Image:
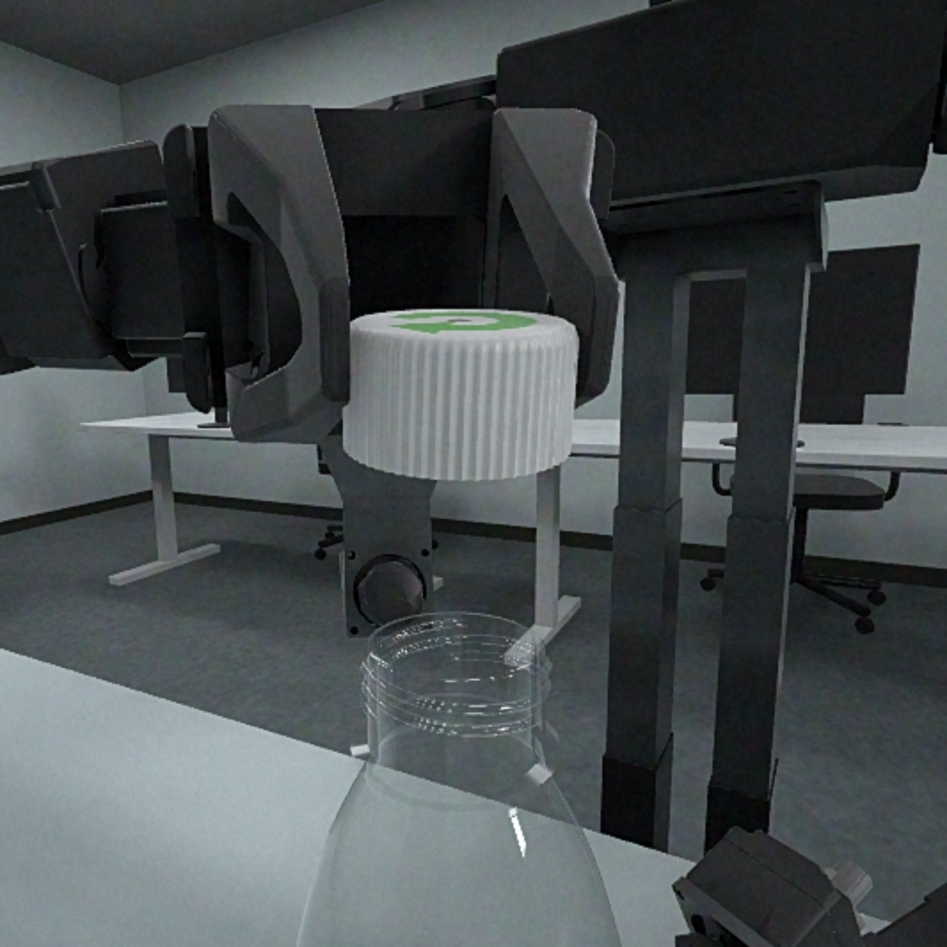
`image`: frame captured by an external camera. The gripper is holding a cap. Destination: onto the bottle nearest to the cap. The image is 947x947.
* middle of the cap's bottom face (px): (455, 443)
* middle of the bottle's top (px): (454, 641)
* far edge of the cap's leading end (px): (455, 415)
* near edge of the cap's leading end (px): (455, 480)
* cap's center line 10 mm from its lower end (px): (457, 372)
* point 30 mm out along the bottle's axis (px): (452, 445)
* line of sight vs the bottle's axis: 68 deg
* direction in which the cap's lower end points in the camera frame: [0.01, 0.94, 0.34]
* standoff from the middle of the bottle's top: 30.5 mm
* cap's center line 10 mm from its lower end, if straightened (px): (454, 371)
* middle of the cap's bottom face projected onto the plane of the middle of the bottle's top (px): (456, 648)
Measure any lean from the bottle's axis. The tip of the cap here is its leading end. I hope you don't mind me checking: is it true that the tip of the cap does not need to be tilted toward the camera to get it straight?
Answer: No
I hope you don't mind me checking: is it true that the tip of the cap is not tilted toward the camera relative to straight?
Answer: Yes
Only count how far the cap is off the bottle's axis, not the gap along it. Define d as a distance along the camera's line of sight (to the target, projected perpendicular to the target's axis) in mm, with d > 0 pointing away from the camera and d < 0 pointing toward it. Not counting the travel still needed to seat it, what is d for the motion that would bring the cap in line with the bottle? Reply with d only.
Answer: 2.6
